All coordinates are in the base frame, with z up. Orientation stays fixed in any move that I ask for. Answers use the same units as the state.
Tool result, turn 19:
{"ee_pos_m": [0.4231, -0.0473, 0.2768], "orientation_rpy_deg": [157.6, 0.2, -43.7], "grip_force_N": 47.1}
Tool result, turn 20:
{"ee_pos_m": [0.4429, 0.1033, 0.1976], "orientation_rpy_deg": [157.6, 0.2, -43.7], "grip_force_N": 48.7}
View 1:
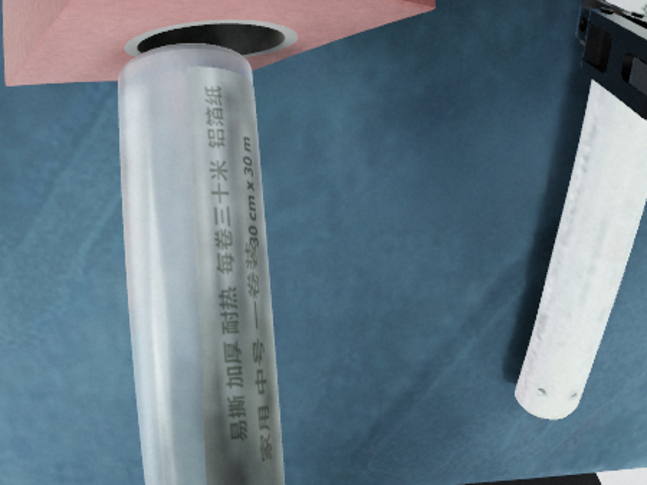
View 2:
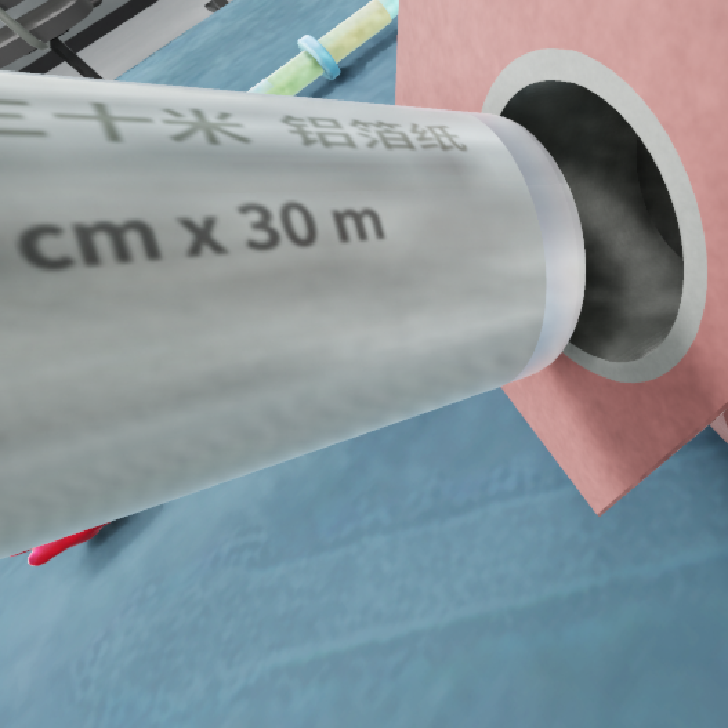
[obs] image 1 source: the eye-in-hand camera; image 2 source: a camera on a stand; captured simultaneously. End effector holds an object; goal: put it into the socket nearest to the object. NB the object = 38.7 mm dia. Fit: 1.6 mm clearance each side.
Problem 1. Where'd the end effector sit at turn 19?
[0.4231, -0.0473, 0.2768]
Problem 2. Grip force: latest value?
48.7 N
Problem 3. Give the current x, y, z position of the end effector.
[0.4429, 0.1033, 0.1976]
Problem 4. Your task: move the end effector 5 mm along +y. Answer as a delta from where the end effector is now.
[0.0000, 0.0050, 0.0000]
